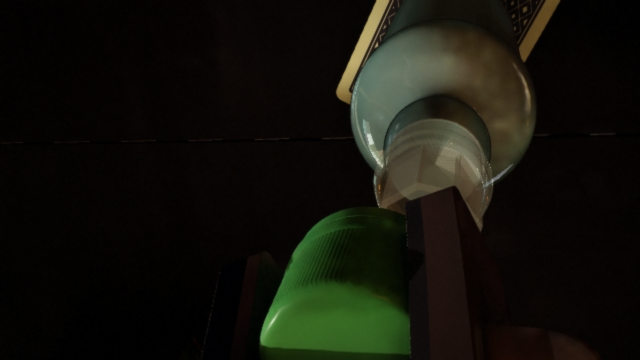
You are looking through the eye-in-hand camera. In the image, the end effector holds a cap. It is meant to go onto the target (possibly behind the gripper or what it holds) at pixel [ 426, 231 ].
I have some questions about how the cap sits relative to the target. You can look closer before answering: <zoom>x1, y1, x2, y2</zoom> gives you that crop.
<zoom>200, 40, 520, 360</zoom>
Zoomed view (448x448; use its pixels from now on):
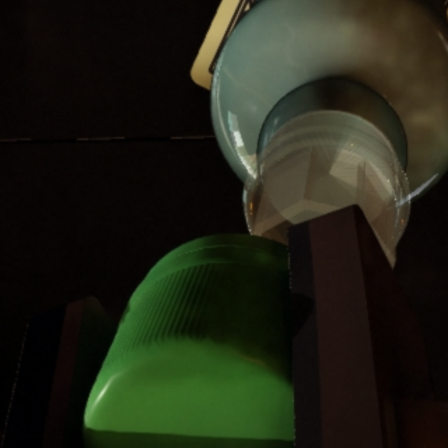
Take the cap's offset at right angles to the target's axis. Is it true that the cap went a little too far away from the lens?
No
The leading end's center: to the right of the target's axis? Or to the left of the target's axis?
Left
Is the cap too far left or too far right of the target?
left
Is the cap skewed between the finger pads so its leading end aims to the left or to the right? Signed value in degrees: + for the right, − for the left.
0
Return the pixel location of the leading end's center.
[240, 331]
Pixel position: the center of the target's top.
[317, 268]
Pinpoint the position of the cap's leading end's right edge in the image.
[350, 353]
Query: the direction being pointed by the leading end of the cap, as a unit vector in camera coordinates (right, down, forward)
[0.19, -0.40, 0.90]
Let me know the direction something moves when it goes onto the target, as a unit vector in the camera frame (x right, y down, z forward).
[0.20, -0.41, 0.89]
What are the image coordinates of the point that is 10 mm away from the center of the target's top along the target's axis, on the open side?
[312, 306]
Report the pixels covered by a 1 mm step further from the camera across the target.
6.6
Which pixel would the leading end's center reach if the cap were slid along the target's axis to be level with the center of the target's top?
[262, 240]
